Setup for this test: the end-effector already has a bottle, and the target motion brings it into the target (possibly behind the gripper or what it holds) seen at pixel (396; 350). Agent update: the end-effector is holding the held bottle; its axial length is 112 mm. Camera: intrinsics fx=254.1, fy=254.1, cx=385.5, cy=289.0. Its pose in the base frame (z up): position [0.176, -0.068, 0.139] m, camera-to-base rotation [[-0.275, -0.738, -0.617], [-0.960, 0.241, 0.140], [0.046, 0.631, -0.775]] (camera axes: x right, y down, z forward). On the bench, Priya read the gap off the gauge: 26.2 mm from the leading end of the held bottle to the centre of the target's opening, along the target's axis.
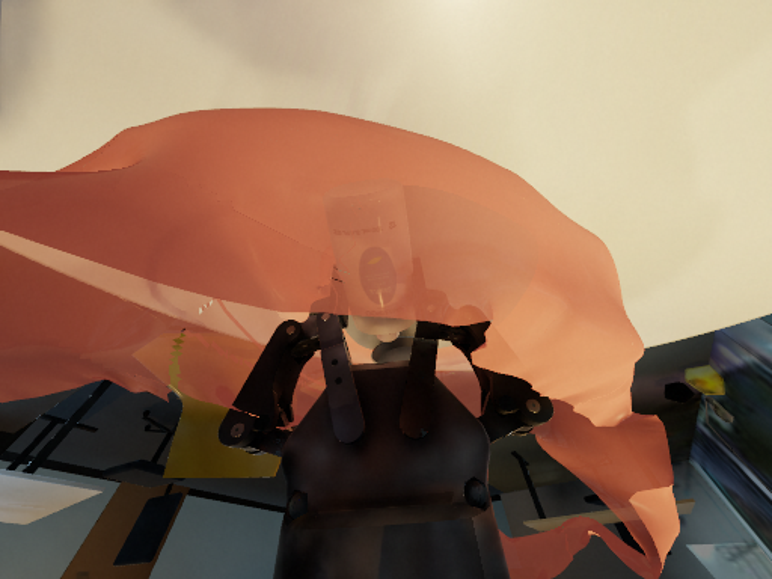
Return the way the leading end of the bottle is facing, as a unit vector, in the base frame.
[-0.99, 0.15, 0.00]
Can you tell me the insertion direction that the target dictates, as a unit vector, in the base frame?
[-1.00, 0.00, 0.00]
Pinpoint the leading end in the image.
(387, 332)
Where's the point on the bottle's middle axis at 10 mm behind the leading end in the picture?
(386, 324)
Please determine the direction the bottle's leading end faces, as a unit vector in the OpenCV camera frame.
[0.13, 0.77, 0.63]
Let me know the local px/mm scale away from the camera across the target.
0.9
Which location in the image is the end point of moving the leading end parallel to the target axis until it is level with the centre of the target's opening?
(396, 352)
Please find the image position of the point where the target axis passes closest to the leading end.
(387, 330)
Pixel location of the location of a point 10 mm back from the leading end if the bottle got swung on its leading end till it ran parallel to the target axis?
(384, 324)
